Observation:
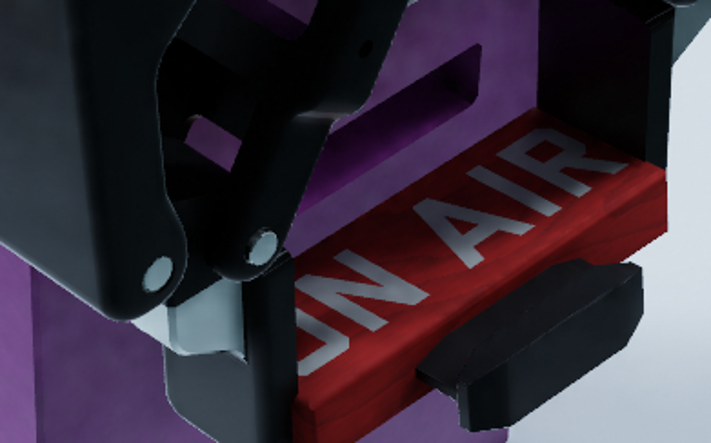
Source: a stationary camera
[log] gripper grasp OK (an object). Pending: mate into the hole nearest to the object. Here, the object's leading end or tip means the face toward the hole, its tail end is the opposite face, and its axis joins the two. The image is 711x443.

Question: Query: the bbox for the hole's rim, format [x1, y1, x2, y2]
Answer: [121, 39, 482, 326]
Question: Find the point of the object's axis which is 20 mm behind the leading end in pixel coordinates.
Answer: (459, 295)
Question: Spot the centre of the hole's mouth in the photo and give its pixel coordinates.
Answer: (307, 178)
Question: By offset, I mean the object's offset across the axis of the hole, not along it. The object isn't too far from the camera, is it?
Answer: No, it isn't.
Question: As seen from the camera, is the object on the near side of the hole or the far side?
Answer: near
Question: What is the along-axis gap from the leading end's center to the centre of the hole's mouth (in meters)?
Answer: 0.0170
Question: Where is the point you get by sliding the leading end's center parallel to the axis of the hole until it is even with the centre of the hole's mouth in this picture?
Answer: (283, 185)
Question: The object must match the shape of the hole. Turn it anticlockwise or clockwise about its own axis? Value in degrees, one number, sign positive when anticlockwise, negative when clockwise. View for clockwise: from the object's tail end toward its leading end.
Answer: 0
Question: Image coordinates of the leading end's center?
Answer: (363, 242)
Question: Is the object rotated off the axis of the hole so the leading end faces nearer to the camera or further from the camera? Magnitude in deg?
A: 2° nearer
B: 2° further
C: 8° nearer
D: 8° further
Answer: D
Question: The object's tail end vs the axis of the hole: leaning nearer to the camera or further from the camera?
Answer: Nearer
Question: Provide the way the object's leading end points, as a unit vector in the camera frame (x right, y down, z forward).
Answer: [-0.71, -0.40, 0.58]
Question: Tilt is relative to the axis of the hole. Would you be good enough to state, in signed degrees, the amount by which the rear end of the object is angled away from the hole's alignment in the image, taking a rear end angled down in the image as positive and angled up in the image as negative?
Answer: -6°
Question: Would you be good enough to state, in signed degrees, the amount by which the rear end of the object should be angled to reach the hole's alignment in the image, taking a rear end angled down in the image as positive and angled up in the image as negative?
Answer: +6°
